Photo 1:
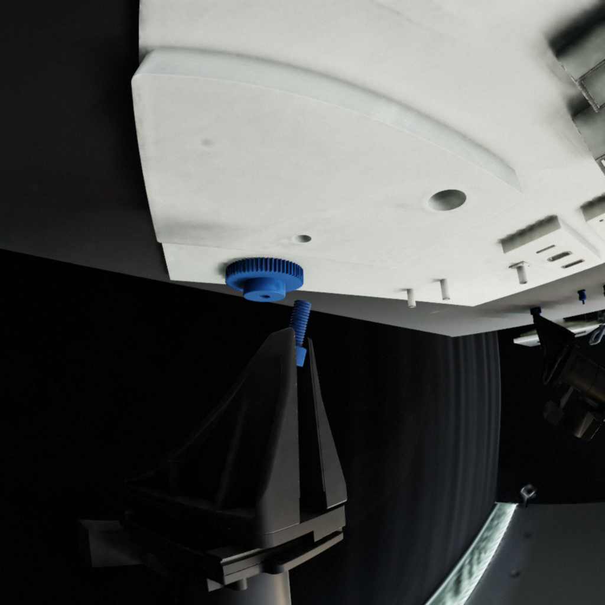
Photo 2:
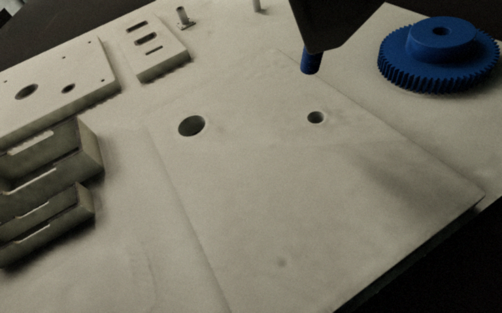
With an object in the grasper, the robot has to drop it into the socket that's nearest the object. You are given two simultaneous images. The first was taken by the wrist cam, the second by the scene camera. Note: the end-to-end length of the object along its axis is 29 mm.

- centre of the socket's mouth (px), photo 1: x=302, y=239
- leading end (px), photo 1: x=303, y=302
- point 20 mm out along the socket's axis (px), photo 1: x=303, y=276
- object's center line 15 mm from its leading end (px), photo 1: x=295, y=334
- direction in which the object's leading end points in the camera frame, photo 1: [0.23, -0.95, 0.23]
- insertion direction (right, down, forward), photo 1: [-0.02, -0.97, 0.24]
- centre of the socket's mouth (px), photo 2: x=315, y=117
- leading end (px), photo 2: x=309, y=68
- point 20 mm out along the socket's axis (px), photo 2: x=315, y=88
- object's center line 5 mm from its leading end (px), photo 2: x=311, y=58
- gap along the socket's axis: 34.6 mm
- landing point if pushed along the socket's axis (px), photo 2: x=311, y=123
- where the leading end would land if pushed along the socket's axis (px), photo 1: x=302, y=234
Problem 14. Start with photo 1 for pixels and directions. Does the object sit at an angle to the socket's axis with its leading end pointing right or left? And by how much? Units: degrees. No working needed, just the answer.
right, 14°
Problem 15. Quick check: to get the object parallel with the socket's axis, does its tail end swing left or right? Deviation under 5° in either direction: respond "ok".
right
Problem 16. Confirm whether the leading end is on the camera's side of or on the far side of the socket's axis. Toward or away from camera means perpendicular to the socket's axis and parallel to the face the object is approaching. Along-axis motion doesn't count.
camera's side
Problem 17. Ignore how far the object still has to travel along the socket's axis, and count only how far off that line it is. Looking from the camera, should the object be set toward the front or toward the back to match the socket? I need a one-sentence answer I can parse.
It should be set toward the back.
